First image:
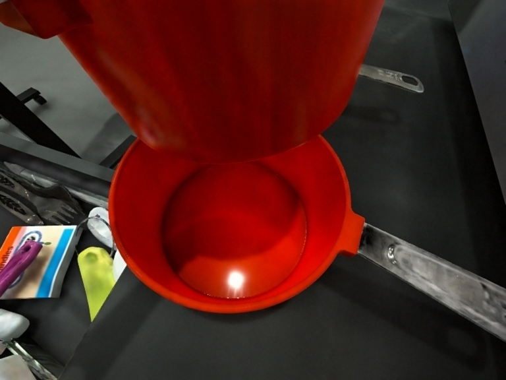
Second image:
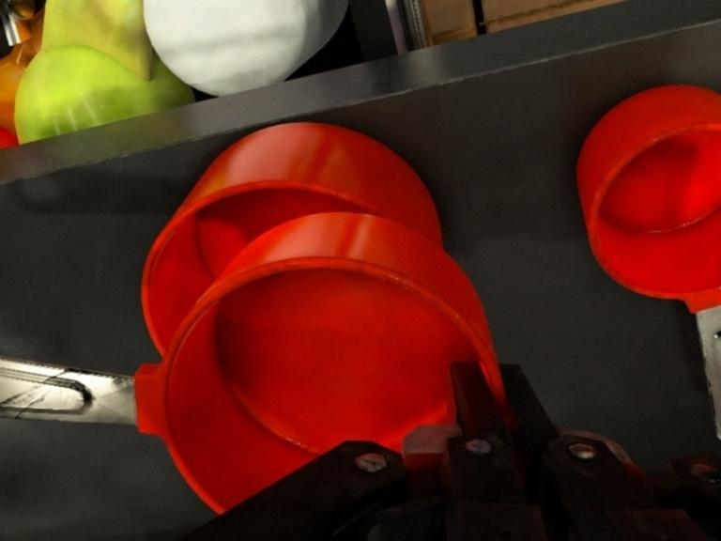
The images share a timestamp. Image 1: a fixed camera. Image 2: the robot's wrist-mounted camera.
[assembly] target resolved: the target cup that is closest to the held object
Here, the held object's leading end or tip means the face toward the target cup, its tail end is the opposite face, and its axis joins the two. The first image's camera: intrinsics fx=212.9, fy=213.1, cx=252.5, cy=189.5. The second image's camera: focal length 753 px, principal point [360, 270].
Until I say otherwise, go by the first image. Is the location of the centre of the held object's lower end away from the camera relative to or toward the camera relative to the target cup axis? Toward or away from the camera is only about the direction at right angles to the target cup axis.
away

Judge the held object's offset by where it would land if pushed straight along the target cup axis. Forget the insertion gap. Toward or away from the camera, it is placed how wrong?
Too far away from the camera

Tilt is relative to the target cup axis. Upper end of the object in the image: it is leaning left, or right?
left

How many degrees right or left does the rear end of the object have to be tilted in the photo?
8.8° right.

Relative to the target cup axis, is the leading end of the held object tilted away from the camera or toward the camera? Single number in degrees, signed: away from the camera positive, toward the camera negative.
-6.0

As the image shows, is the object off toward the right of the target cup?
Yes

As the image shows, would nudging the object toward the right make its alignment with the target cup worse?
Yes
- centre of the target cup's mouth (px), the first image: [234, 177]
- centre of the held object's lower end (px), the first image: [237, 86]
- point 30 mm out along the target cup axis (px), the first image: [232, 114]
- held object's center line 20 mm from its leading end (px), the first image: [224, 9]
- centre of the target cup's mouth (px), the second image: [293, 320]
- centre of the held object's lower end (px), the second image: [346, 344]
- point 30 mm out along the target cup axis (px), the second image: [274, 392]
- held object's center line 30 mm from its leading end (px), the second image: [331, 410]
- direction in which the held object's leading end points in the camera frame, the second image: [0.09, -0.38, 0.92]
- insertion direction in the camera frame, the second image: [0.09, -0.55, 0.83]
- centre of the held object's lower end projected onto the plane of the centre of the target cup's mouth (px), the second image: [355, 291]
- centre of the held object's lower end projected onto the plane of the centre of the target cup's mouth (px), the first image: [237, 135]

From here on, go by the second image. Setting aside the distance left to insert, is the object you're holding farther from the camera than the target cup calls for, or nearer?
Nearer

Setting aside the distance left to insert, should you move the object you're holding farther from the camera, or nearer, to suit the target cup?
Farther
